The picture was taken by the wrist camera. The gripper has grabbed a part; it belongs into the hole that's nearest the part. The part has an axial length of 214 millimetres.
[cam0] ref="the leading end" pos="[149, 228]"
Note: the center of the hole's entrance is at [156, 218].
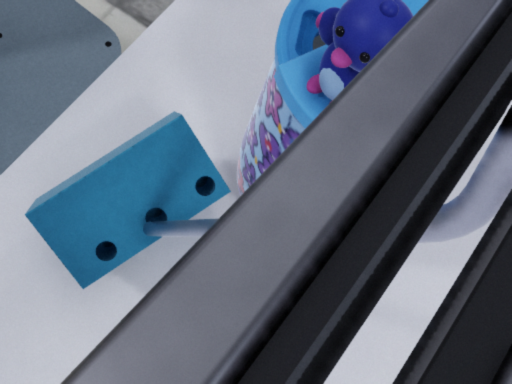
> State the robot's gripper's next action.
Swing the part's rear end 15° left and 15° down in the image, pivoting on its leading end. Shift the part 3 mm right and 3 mm up in the image. Then slide it straight in.

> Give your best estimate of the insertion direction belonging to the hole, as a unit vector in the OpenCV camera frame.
[-0.24, -0.18, 0.95]

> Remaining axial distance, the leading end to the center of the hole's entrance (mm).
Hard to tell from nearly end-on: probably 0 to 14 mm. A side view would help.

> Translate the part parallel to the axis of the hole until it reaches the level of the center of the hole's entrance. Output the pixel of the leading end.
[149, 225]

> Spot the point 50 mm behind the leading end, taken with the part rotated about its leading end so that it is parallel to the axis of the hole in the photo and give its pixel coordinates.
[158, 267]
